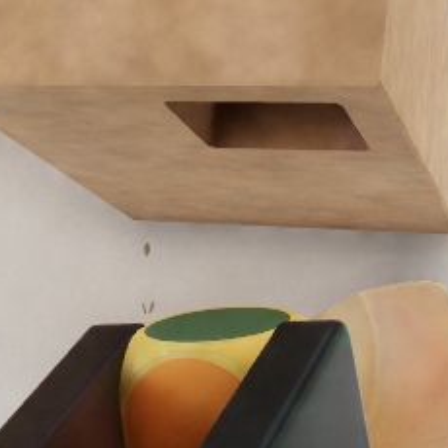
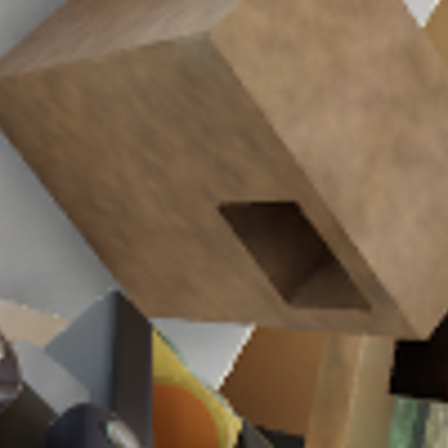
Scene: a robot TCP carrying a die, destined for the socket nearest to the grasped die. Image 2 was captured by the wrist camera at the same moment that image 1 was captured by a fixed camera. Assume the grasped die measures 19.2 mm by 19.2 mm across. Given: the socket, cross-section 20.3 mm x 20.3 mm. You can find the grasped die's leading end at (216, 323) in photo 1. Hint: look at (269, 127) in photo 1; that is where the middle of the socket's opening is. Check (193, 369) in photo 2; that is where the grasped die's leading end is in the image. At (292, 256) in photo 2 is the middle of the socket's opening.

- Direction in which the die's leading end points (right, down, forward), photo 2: [0.72, -0.68, 0.14]
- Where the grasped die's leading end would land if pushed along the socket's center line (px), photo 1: (240, 115)
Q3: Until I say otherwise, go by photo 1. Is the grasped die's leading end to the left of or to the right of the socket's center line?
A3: Left
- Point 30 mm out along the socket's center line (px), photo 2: (155, 411)
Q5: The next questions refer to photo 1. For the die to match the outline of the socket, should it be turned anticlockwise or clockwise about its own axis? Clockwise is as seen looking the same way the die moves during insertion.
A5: Clockwise
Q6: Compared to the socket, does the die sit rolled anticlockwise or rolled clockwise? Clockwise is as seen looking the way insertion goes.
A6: Anticlockwise
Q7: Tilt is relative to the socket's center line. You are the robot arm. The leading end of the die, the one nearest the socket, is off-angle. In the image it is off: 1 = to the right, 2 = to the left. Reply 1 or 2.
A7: 2
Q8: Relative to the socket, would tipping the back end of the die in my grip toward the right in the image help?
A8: No
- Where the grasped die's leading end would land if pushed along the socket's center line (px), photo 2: (304, 244)
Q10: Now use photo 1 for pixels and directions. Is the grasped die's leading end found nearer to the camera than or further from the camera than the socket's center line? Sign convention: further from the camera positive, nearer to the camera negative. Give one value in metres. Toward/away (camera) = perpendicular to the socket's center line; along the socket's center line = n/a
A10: -0.0040
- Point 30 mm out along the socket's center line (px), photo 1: (240, 380)
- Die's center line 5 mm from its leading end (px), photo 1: (220, 366)
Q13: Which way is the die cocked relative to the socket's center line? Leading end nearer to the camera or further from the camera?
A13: Nearer
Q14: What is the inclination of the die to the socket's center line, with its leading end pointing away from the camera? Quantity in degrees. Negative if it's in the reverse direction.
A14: -20.1
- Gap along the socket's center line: 0.0242 m
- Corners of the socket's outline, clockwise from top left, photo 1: (161, 101), (340, 102), (372, 151), (209, 147)
